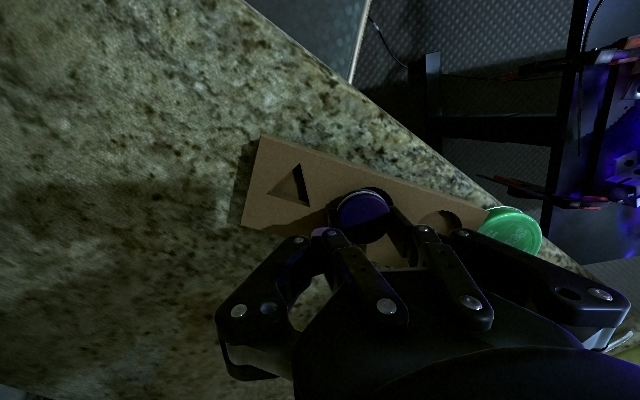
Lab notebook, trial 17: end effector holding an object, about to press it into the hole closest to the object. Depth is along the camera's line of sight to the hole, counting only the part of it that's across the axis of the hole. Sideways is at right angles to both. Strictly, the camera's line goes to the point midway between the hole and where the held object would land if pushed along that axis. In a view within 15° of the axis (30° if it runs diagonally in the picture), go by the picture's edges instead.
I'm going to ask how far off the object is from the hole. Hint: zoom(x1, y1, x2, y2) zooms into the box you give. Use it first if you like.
zoom(310, 160, 420, 270)
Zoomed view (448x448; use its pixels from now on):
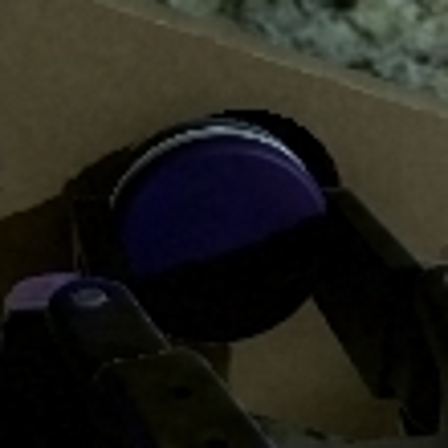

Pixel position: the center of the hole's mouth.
(236, 211)

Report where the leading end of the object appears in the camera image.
(205, 217)

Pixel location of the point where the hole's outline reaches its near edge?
(189, 124)

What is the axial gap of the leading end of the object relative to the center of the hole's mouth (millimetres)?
0.6

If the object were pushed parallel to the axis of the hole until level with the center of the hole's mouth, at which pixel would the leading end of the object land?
(205, 216)
